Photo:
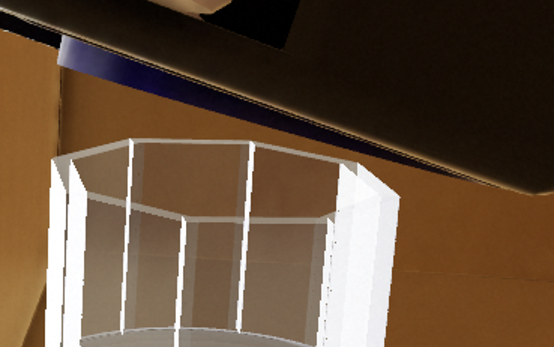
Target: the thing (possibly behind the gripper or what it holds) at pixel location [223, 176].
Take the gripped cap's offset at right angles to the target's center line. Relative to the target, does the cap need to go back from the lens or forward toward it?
Back from the lens, 3.9 mm.
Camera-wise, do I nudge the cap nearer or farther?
farther
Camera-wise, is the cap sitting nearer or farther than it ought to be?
nearer
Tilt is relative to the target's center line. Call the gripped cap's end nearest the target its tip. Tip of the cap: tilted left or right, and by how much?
Left by 12°
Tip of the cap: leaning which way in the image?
Left
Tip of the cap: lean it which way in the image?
Right
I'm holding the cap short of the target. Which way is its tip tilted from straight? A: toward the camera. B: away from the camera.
A
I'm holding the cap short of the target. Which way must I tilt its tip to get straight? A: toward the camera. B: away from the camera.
B
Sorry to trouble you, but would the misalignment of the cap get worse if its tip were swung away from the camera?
No
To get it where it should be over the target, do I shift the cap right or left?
left
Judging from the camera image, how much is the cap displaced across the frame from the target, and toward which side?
3.1 mm toward the right
